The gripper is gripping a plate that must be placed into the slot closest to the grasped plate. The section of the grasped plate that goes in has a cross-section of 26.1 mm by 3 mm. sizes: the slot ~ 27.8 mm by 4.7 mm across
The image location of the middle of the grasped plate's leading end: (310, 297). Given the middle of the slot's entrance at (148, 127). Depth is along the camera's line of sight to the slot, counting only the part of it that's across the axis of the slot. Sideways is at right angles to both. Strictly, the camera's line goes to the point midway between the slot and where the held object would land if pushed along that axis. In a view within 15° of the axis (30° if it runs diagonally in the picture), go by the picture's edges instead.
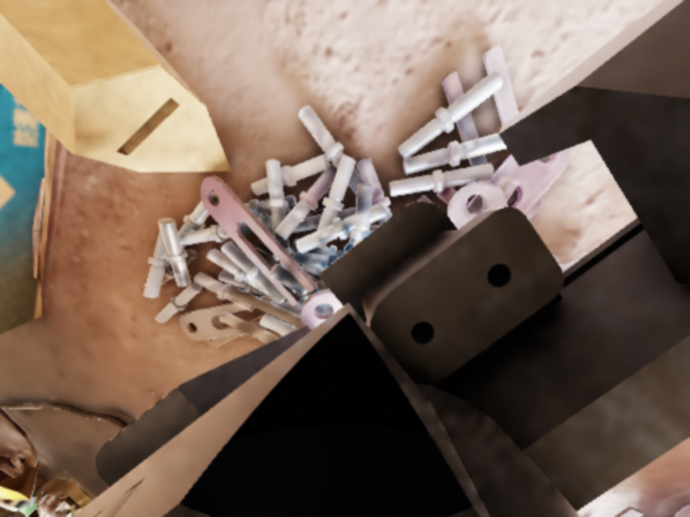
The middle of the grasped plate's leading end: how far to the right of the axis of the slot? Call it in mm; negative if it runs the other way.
1.2
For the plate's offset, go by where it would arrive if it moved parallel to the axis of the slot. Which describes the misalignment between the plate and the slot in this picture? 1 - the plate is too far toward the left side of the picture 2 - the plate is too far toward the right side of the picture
2
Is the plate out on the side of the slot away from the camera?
Yes
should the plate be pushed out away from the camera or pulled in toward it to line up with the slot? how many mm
pulled in toward the camera, 13.4 mm
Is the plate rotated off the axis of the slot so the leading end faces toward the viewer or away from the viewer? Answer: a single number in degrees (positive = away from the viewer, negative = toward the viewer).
-14
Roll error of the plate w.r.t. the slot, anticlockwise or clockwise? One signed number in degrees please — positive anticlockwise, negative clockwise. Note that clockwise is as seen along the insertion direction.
9
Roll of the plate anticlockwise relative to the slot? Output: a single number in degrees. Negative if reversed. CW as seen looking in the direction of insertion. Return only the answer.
9
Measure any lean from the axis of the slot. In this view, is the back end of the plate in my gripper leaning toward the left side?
No
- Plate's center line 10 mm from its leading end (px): (324, 309)
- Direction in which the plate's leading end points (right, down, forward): [-0.61, -0.70, -0.38]
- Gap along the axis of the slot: 88.4 mm
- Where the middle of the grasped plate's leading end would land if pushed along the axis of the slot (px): (170, 146)
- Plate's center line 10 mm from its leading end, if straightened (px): (324, 311)
